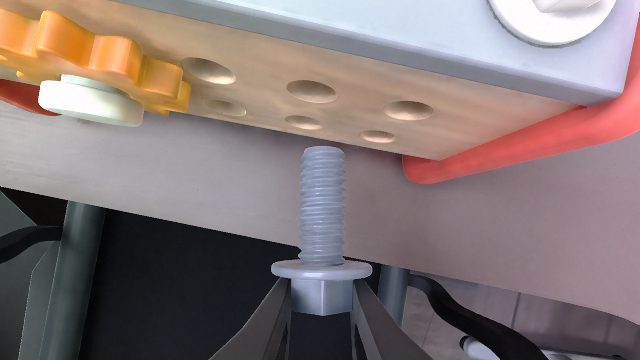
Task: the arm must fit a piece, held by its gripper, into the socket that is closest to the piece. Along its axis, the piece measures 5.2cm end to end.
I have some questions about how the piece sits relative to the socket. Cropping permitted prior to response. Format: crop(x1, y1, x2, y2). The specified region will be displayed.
crop(150, 0, 510, 360)
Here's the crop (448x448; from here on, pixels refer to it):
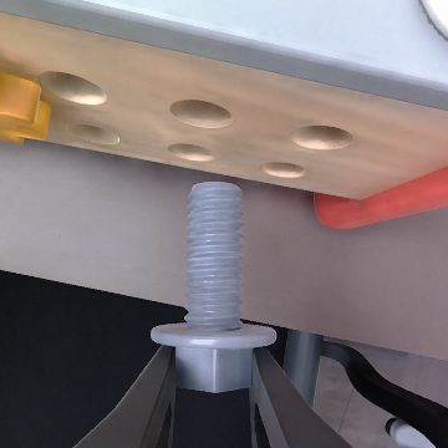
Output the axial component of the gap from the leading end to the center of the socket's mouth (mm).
19 mm
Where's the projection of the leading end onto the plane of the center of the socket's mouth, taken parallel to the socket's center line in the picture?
(226, 125)
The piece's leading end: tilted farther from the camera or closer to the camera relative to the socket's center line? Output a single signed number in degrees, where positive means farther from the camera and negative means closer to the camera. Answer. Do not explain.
1
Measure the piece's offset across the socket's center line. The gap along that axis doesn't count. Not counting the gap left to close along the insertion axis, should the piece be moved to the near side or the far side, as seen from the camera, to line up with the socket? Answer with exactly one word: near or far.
near
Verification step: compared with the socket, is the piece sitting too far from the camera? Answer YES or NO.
YES
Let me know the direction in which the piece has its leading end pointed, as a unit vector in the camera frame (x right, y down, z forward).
[0.01, -0.99, 0.16]
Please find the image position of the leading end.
(216, 187)
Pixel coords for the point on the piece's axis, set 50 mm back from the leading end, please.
(214, 373)
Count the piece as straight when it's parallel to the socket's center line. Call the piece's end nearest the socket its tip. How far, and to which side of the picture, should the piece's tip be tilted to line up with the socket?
8° to the right
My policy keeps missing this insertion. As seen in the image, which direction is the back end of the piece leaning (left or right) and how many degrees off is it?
Right, 8 degrees
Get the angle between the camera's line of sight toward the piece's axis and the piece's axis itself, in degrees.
76°
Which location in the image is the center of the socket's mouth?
(201, 114)
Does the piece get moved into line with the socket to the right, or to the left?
left
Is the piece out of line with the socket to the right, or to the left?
right
